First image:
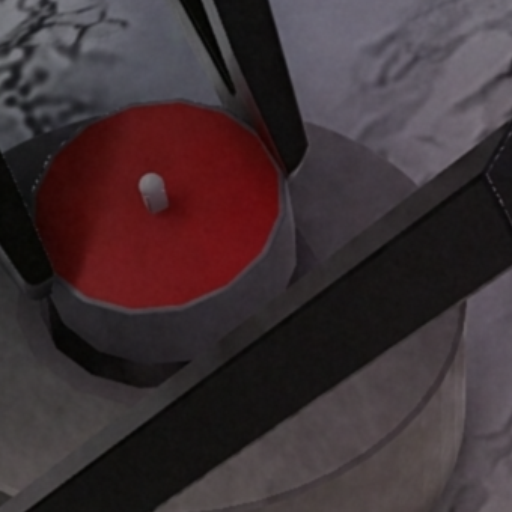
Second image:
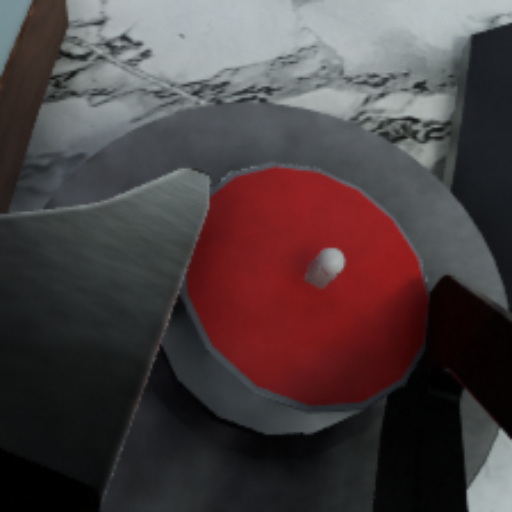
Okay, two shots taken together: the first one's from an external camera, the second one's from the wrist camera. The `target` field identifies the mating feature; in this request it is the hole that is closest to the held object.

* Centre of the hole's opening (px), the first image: (169, 293)
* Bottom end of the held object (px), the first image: (170, 255)
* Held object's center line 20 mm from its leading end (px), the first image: (150, 179)
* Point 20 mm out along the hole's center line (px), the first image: (159, 196)
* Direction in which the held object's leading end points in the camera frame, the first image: [0.16, 0.53, 0.83]
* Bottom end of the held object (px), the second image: (276, 314)
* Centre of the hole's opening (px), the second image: (278, 319)
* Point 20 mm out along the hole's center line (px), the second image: (307, 281)
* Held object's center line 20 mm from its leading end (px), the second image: (335, 256)
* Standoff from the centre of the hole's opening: 6.4 mm
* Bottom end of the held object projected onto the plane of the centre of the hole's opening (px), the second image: (269, 324)
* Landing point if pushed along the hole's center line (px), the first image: (173, 285)
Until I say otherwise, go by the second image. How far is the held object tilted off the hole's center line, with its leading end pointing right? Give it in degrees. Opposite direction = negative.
-11
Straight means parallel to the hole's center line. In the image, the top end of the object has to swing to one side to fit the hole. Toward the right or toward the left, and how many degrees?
Toward the left, 11°
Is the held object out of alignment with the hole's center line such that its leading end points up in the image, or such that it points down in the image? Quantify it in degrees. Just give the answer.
Down, 7°
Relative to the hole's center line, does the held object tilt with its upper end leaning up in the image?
Yes
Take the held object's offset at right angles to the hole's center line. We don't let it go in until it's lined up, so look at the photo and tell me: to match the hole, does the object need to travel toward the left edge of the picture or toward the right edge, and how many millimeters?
Toward the right edge, 1.5 mm
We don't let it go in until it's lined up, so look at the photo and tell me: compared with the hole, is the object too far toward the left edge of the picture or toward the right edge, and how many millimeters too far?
Toward the left edge, 1.5 mm
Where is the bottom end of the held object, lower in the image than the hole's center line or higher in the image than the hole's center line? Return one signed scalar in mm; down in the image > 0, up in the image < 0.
+0.9
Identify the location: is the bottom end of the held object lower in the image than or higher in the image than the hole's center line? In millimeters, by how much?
Lower, 0.9 mm
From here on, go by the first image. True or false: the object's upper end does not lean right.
true
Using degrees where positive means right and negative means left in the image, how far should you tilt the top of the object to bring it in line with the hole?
5°
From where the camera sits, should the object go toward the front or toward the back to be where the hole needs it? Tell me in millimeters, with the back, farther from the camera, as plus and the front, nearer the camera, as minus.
-1.6 mm
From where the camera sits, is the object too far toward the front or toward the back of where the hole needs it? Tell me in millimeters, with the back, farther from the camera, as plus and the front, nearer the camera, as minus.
+1.6 mm
